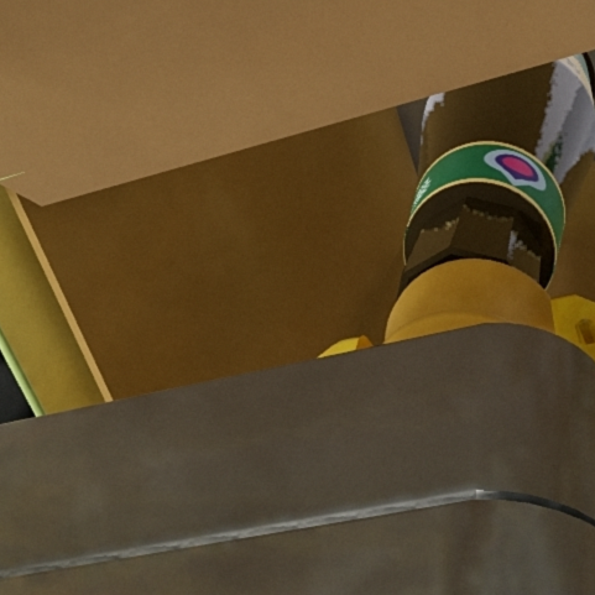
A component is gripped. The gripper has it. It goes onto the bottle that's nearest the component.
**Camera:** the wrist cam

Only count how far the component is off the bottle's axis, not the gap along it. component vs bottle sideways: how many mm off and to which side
3.5 mm, right
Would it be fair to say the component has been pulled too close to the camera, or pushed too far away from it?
pushed
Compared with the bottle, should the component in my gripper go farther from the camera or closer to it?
It should go closer to the camera.
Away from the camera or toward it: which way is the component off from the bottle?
away
